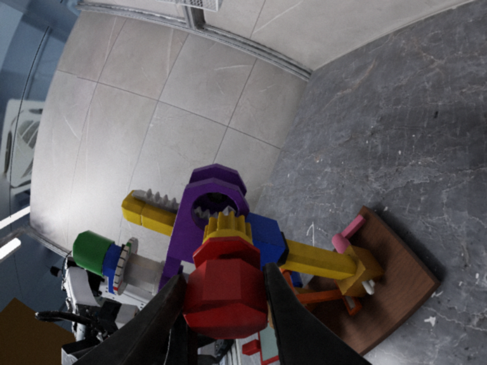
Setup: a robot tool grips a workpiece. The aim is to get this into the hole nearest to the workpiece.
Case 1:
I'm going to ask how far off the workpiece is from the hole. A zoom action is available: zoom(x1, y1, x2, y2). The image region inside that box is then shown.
zoom(190, 170, 290, 270)
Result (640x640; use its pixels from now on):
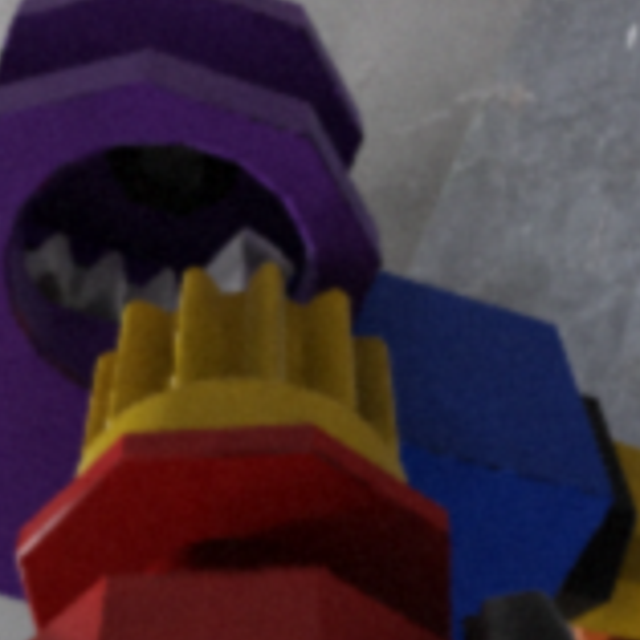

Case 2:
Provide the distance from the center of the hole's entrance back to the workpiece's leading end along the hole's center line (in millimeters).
13.6

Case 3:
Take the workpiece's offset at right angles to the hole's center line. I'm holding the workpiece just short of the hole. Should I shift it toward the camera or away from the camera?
I should shift it toward the camera.

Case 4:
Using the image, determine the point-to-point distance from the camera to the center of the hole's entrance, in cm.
16.1 cm

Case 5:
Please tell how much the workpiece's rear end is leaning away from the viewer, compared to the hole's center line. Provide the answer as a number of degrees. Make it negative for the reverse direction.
2.8

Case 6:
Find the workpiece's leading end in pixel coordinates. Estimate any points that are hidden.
[248, 251]

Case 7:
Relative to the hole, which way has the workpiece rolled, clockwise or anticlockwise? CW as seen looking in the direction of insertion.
Clockwise

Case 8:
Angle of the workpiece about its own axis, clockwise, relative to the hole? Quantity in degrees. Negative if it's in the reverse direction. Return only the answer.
18.9

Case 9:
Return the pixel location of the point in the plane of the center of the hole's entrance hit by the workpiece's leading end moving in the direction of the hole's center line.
[248, 192]

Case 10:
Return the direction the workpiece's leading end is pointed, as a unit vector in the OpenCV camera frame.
[-0.04, -0.43, 0.90]

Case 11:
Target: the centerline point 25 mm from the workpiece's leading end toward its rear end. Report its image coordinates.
[244, 398]

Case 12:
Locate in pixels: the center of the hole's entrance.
[175, 153]

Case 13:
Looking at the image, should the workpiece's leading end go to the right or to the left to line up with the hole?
Left

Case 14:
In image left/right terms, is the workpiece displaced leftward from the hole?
No
